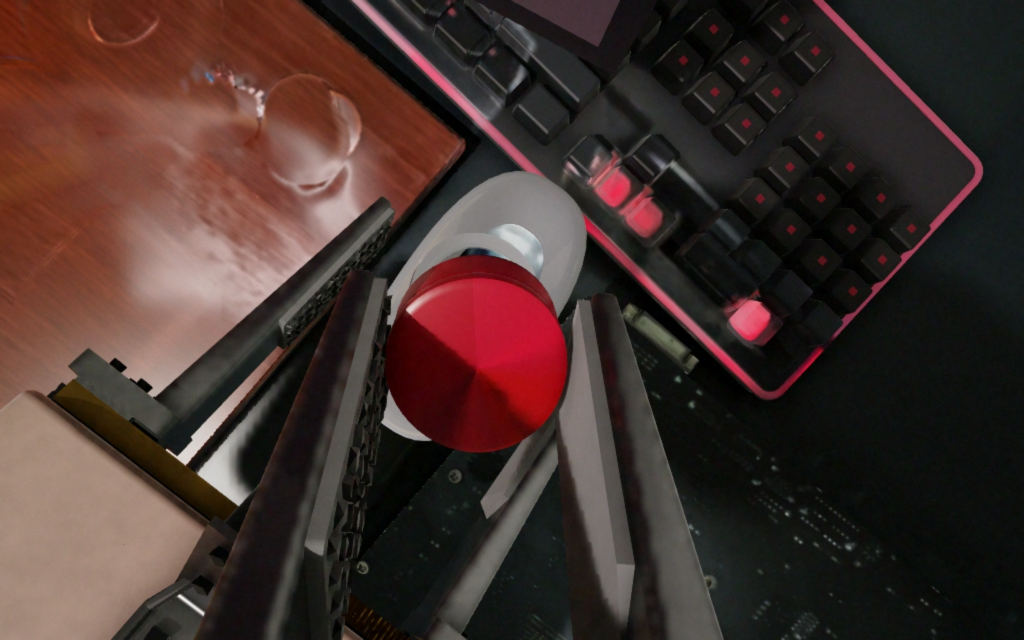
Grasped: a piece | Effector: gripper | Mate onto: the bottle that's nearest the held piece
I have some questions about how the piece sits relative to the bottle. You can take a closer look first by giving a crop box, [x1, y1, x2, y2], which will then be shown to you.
[200, 170, 600, 570]
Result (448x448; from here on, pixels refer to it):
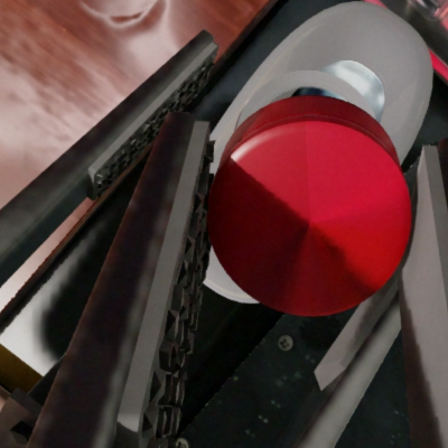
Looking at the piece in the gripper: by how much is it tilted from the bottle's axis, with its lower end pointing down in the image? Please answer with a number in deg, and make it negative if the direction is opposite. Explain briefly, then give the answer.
Lower end at (310, 186)
10 mm back along its center line: (310, 205)
If it were straight, that would be at (311, 187)
The difference has a component of 18.3 px down in the image
At about 6.6 px/mm, that's 18.3 / 6.6 = 2.8 mm
Its top leans asin(2.8 / 10) = 16° that way, so its lower end points up in the image
Answer: -16
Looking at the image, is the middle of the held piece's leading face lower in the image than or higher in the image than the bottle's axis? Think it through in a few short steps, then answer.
Lower end at (310, 186), bottle at (308, 142)
Gap along the axis ≈ 6.5 mm
Pushed straight on, it lands at (310, 185)
Its miss has a component of 42.9 px down in the image
Scale that way ≈ 5.79 px/mm
Offset = 42.9 / 5.79 = 7.4 mm
Answer: lower
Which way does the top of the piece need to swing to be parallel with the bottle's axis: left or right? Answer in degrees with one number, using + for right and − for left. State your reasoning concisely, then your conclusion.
Lower end at (310, 186)
10 mm back along its center line: (310, 205)
If it were straight, that would be at (311, 187)
The difference has a component of 0.9 px left
At about 6.6 px/mm, that's 0.9 / 6.6 = 0.1 mm
Its top leans asin(0.1 / 10) = 1° that way, so its lower end points right
Answer: 1
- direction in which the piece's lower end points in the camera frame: [-0.05, -0.27, 0.96]
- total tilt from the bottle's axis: 16°
